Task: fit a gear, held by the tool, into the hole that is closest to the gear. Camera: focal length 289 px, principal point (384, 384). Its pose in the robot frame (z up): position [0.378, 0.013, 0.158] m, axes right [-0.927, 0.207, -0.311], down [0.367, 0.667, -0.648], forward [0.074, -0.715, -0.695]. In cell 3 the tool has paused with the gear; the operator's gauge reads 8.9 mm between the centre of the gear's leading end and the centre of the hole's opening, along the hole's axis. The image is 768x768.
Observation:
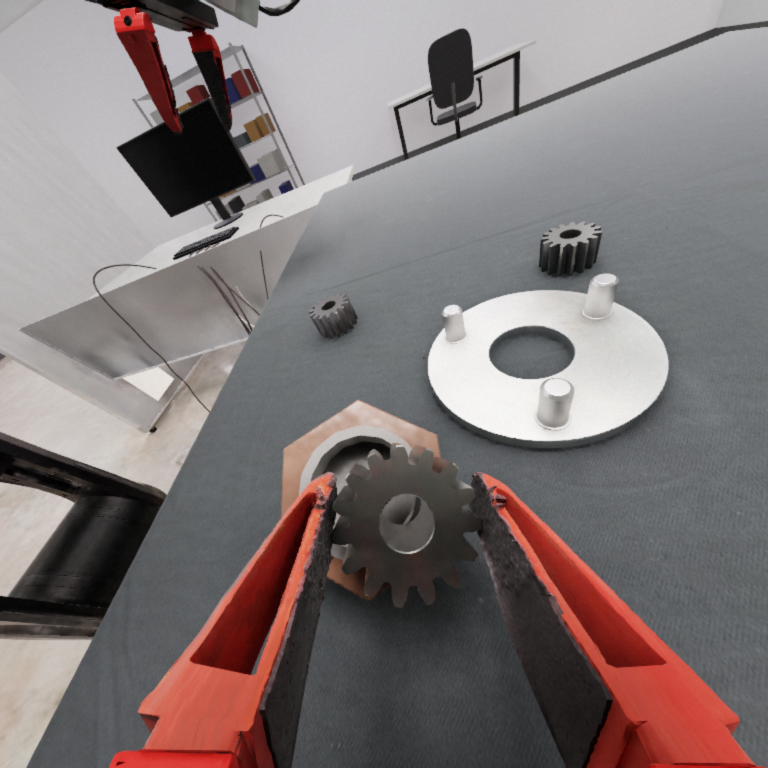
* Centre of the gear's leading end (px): (400, 502)
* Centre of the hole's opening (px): (362, 489)
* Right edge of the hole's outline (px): (416, 489)
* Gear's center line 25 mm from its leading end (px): (406, 522)
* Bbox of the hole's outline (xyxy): [309, 435, 416, 549]
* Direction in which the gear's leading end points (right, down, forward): [-0.02, 0.18, 0.98]
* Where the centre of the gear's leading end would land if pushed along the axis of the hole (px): (399, 501)

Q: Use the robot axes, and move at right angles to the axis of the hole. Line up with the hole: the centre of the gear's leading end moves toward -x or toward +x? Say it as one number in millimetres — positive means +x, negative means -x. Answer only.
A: +12.2

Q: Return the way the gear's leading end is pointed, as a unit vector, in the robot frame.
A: [0.15, -0.59, -0.79]

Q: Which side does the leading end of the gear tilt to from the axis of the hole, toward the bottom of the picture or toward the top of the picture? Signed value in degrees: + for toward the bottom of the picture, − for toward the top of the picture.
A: -10

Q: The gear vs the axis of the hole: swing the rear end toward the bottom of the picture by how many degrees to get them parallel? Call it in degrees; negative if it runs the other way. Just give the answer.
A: -10

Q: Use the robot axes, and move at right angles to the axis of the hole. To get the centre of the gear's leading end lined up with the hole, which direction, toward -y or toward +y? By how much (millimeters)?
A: -y, 7.2 mm

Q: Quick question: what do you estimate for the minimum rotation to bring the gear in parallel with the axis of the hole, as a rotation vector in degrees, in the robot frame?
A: [11, 0, 2]

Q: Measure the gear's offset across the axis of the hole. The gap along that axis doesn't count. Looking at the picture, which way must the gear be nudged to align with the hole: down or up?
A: Up

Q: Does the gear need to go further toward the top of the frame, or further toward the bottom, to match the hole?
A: Further toward the top

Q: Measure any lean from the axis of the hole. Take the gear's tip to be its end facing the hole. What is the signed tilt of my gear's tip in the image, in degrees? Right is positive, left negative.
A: -3°

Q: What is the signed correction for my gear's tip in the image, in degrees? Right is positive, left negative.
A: 3°

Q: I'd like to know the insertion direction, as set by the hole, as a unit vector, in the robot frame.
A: [0.17, -0.43, -0.89]
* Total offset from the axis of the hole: 15.3 mm
